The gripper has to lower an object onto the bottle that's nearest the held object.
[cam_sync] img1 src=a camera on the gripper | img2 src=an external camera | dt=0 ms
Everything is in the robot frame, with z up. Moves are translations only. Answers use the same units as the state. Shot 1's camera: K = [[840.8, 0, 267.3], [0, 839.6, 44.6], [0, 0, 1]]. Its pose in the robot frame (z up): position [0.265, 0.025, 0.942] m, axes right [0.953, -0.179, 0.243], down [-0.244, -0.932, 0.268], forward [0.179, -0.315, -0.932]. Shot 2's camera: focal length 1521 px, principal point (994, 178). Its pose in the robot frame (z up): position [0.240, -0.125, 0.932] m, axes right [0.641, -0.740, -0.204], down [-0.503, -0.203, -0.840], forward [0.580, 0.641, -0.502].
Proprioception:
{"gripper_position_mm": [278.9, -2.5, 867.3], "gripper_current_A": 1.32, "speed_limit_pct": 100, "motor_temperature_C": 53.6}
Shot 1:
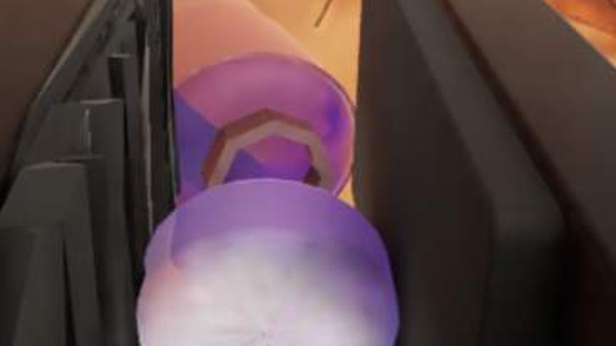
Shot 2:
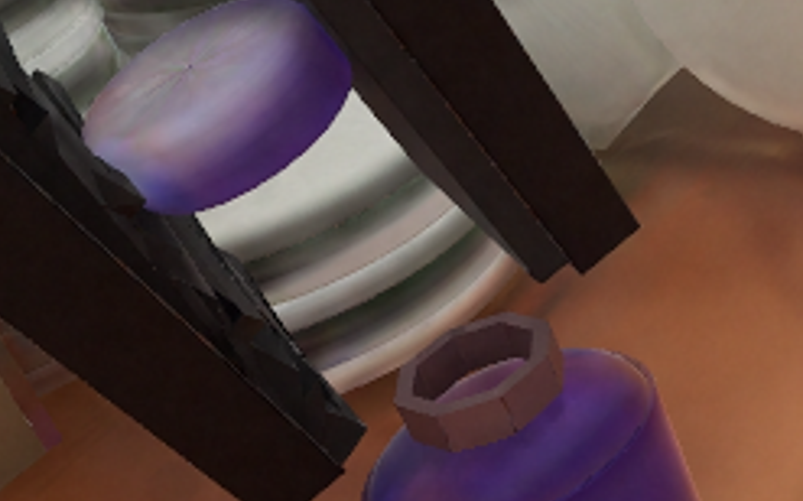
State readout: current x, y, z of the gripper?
[278.9, -2.5, 867.3]

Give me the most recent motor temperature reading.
53.6 C

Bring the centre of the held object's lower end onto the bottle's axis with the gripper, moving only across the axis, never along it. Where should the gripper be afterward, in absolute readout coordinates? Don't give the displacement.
[284.4, -8.6, 867.3]

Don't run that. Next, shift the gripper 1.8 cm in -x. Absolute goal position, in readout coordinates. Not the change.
[260.9, -2.5, 867.3]
